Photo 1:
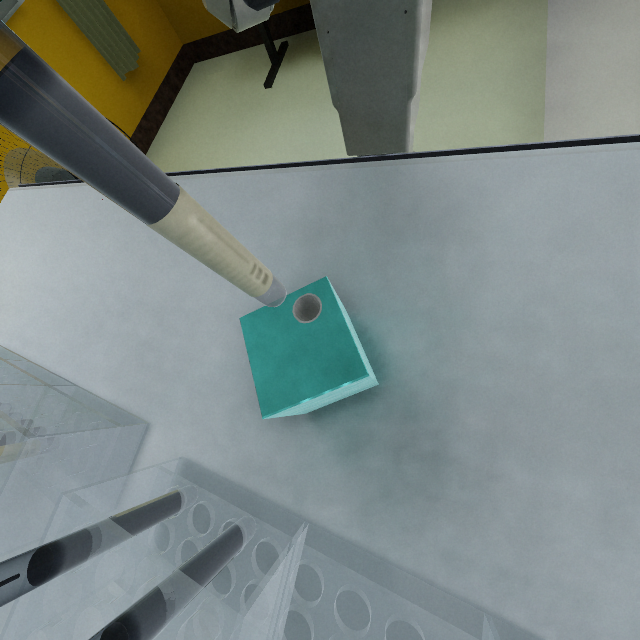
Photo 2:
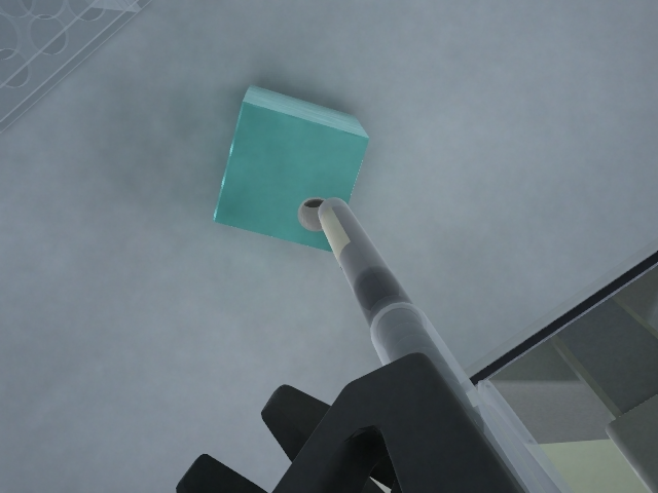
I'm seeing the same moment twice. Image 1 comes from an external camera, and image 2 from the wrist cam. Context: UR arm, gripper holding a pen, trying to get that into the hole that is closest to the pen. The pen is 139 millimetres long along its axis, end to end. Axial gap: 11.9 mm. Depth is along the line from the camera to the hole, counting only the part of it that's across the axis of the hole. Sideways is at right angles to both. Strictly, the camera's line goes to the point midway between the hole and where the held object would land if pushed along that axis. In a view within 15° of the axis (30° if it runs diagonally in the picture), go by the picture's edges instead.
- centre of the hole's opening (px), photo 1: [306, 307]
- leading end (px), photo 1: [276, 296]
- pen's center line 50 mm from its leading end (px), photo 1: [124, 174]
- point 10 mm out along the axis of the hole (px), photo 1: [296, 297]
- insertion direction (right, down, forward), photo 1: [0.29, 0.30, 0.91]
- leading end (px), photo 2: [332, 210]
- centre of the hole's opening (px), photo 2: [316, 214]
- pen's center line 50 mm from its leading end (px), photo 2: [365, 268]
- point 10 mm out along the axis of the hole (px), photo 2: [317, 224]
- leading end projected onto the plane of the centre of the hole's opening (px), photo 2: [329, 199]
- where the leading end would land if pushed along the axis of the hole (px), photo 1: [290, 308]

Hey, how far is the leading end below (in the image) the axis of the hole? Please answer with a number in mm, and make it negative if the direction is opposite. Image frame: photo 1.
5

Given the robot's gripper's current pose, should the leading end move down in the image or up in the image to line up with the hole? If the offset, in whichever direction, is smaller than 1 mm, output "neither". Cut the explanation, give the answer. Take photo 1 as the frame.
up

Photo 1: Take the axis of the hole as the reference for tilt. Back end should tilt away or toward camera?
toward

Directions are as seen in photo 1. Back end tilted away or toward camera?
away

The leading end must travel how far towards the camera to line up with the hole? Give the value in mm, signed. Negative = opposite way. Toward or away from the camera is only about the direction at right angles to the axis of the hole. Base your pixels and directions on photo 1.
5

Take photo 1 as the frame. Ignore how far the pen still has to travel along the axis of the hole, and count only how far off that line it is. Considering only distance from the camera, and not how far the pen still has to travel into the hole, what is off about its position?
It is too far from the camera
